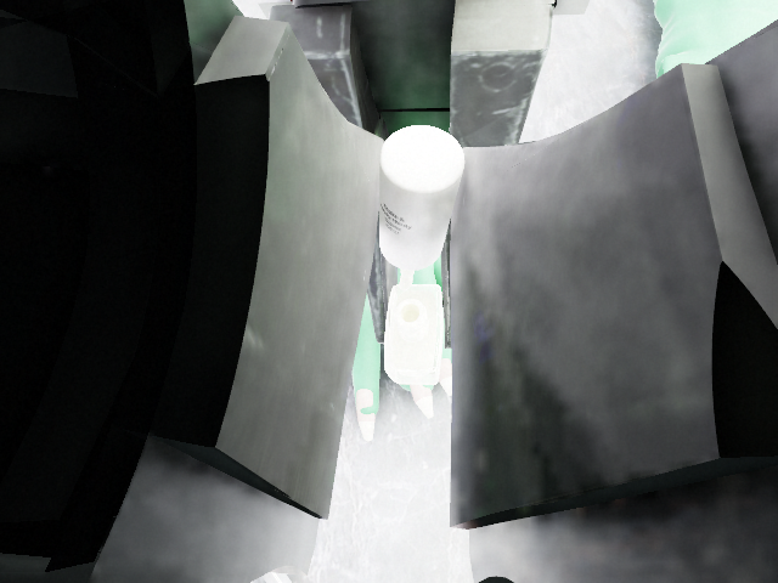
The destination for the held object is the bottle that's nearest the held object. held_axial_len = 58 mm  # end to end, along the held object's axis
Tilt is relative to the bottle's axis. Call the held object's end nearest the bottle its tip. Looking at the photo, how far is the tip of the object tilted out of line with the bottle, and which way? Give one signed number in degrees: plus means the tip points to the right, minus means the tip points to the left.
-7°
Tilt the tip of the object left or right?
Right
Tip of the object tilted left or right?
Left
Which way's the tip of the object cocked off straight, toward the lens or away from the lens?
Away
